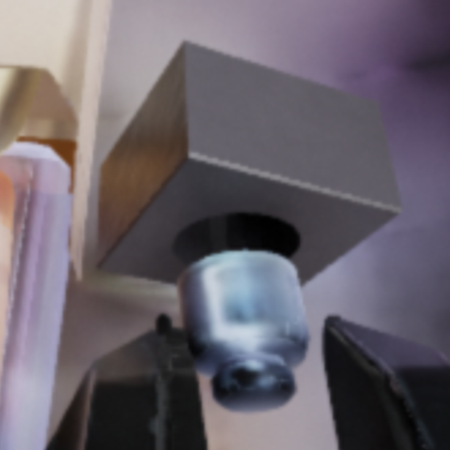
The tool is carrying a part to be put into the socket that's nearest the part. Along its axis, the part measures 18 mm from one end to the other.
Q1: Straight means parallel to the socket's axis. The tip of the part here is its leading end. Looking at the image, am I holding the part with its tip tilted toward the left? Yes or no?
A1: Yes
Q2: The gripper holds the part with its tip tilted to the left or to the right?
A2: The tip is tilted to the left.
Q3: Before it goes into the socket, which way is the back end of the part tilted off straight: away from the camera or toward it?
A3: The back end is tilted 3° toward the camera.
